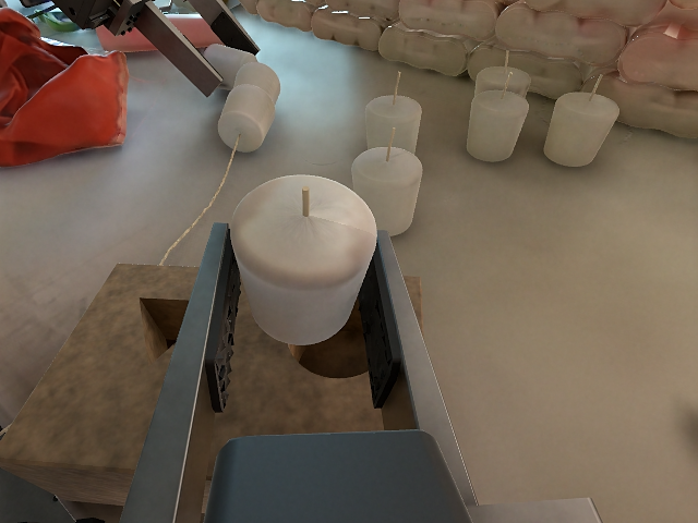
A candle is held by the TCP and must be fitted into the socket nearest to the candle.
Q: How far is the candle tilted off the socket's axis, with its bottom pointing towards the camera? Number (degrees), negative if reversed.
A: -8
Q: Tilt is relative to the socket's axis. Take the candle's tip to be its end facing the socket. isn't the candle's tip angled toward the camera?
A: no
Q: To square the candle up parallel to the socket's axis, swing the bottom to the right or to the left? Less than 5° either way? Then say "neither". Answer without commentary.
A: right
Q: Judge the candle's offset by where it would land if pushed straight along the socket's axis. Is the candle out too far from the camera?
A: Yes
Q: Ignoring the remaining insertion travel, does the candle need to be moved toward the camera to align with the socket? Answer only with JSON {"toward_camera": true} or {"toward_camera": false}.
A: {"toward_camera": true}
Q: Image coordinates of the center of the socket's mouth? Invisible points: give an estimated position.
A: [340, 329]
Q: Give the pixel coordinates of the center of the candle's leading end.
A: [301, 300]
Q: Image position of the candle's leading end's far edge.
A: [298, 261]
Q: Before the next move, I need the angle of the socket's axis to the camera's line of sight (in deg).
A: 34°
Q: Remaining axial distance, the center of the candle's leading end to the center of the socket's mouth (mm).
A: 14.8 mm
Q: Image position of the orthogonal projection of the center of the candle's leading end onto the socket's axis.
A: [338, 303]
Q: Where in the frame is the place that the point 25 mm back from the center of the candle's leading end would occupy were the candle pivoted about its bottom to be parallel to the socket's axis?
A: [292, 247]
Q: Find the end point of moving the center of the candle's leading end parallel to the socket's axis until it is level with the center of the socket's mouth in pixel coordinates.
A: [306, 326]
